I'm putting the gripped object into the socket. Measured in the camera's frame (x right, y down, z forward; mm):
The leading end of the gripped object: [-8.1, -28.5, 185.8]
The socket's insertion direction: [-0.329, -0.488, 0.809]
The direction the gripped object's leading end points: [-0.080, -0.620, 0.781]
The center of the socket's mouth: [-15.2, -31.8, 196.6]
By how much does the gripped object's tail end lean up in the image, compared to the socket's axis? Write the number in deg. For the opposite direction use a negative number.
-7
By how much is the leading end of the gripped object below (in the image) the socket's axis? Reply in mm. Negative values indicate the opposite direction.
-2.8
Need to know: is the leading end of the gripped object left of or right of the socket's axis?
right
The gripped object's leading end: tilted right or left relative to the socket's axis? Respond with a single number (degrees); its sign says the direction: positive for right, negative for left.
14
